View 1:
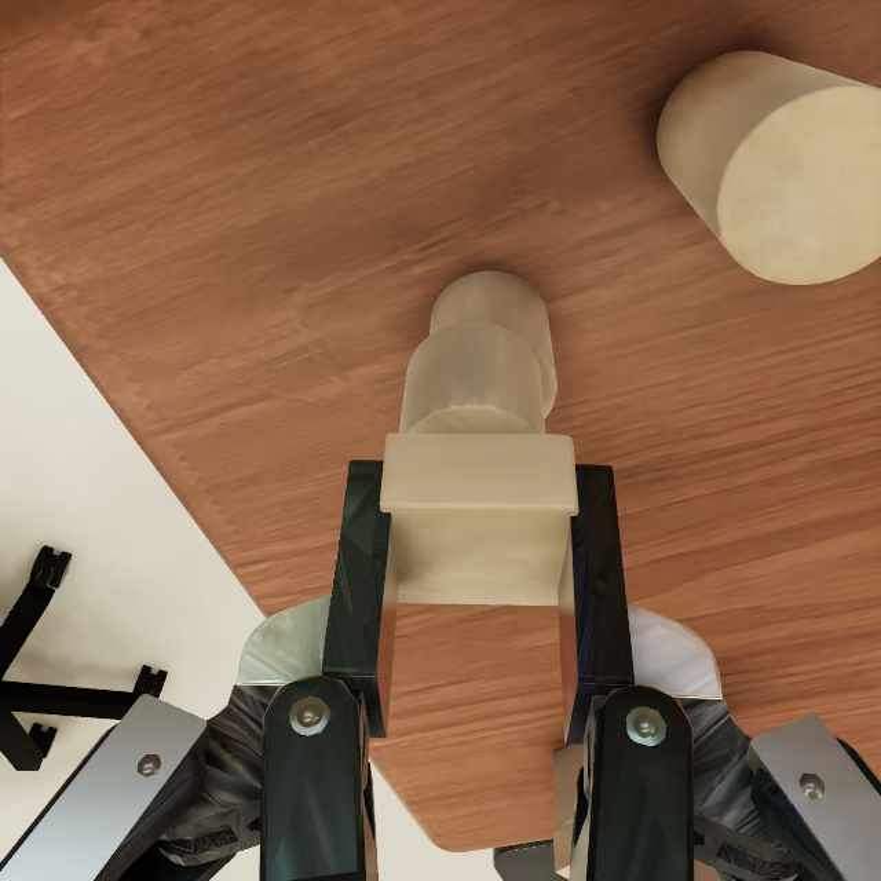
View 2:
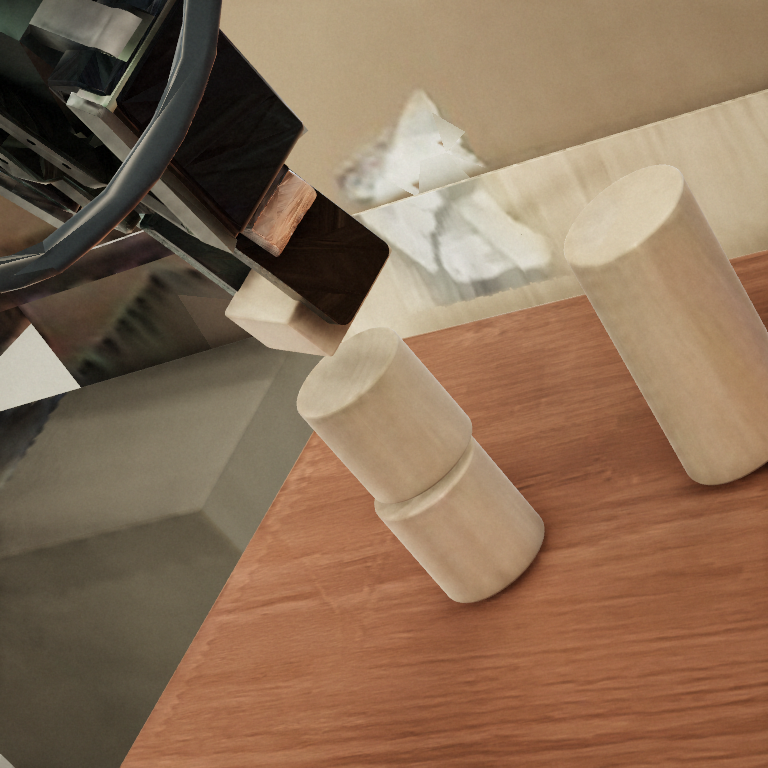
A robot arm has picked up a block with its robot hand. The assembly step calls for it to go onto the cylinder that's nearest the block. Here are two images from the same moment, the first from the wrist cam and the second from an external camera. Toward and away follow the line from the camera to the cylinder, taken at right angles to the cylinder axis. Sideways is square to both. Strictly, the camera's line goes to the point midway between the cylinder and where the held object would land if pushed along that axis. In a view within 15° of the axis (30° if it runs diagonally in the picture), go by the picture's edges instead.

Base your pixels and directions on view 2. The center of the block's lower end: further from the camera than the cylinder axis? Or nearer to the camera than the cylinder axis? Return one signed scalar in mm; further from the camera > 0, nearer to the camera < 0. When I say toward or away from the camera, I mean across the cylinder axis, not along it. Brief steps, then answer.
View 2: leading end at (331, 298), cylinder at (345, 370)
View 1: leading end at (480, 487), cylinder at (470, 466)
Let g be the gap along the axis, d the offset away from view 2's camera, and s the offset to the right in view 2
s ≈ 8.3 mm
In view 2 it looks 14.3 mm out along the axis: 0.91 g + 0.42 d = 14.3
In view 1 it looks 1.7 mm across the axis (right is positive): -0.94 d + 0.33 s = 1.7
Solving: g = 15.2 mm, d = 1.1 mm
So: 1.1

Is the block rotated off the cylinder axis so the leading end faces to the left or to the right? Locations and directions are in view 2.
right

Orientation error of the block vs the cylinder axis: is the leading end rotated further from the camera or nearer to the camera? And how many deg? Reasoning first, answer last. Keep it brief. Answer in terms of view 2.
Leading end at (331, 298)
10 mm back along its center line: (299, 275)
If it were straight, that would be at (304, 268)
The difference has a component of 1.1 px nearer to the camera
At about 1.75 px/mm, that's 1.1 / 1.75 = 0.6 mm
Its rear end leans asin(0.6 / 10) = 3° that way, so its leading end points further from the camera
So: further, 3°
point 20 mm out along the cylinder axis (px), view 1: (469, 541)
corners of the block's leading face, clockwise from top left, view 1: (385, 430), (576, 431), (562, 537), (398, 535)
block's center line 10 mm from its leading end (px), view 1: (480, 536)
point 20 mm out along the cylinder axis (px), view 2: (292, 310)
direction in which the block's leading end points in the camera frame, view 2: [0.71, 0.52, 0.48]
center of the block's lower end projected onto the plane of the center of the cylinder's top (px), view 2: (371, 345)
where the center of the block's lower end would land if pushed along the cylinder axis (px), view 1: (480, 432)

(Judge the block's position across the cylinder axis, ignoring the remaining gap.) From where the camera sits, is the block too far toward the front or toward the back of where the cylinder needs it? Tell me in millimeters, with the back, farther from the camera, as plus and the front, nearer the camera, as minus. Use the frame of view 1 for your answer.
-8.1 mm
